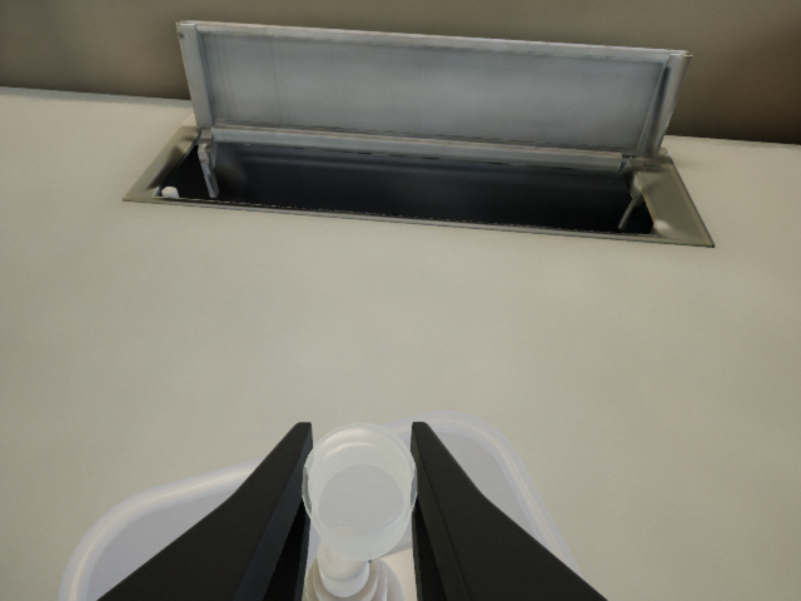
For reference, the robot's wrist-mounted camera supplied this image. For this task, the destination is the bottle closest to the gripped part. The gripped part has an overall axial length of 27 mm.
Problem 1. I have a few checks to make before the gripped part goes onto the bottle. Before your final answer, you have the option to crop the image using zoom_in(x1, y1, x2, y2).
zoom_in(200, 311, 490, 601)
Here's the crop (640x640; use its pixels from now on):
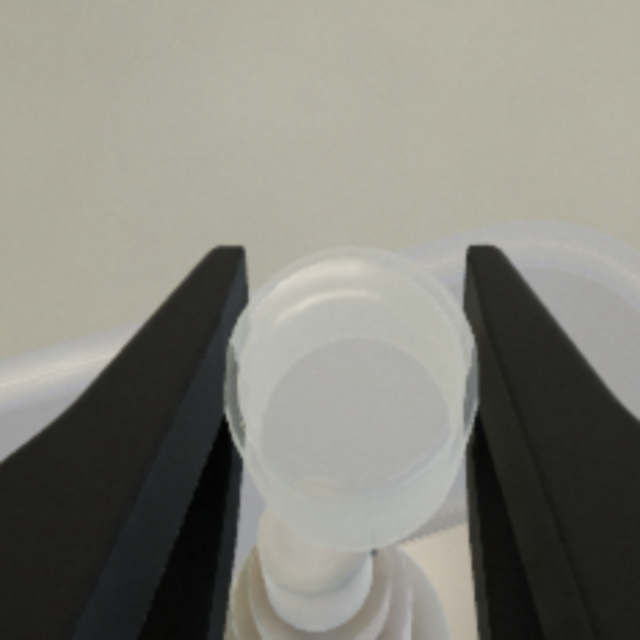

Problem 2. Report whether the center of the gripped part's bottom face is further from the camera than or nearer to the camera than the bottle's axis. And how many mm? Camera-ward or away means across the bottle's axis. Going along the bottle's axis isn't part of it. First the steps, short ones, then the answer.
Lower end at (356,434), bottle at (313,531)
Gap along the axis ≈ 29.0 mm
Pushed straight on, it lands at (362,543)
Its miss has a component of 18.6 px nearer to the camera
Scale that way ≈ 8.69 px/mm
Offset = 18.6 / 8.69 = 2.1 mm
So: 2.1 mm nearer

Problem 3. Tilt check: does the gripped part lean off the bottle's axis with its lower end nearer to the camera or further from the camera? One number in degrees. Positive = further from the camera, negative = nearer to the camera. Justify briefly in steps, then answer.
If it were straight, the gripped part would be seen about 24° from end-on
It's seen about 11° from end-on
Its top leans 24 - 11 = 13° nearer to the camera, so its lower end points further from the camera
So: +13

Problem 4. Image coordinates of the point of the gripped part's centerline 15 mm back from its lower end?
(354,400)

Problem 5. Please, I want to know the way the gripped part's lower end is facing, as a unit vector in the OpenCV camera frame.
[-0.05, 0.53, 0.85]

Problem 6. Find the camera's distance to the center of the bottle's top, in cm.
15.8 cm
